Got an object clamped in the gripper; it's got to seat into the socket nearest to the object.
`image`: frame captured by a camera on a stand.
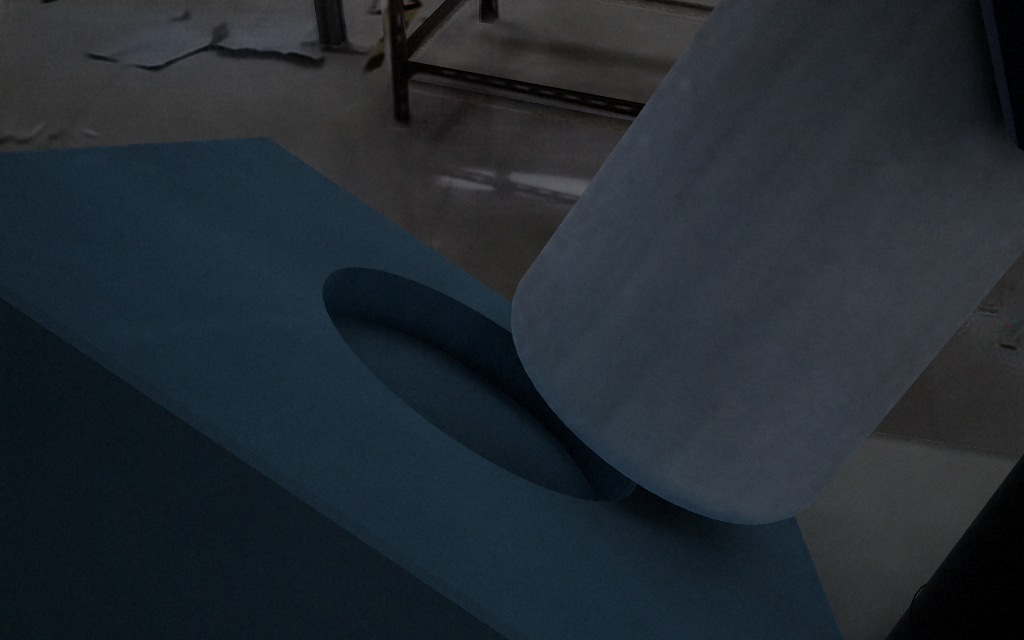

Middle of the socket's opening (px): x=486, y=374
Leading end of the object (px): x=654, y=395
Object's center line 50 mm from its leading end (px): x=858, y=131
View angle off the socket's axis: 72°
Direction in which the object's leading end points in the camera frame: [-0.47, 0.74, 0.48]
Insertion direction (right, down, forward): [-0.55, 0.80, 0.25]
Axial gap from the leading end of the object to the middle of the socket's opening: 11.7 mm
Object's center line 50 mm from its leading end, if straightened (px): x=856, y=128
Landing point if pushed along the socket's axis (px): x=612, y=451
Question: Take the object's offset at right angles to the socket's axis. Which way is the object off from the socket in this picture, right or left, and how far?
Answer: Right, 23.5 mm
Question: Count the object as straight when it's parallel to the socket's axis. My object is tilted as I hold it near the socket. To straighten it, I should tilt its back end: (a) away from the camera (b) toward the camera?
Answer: a
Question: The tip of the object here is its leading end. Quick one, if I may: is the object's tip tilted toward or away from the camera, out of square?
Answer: Away
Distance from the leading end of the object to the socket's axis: 24.3 mm
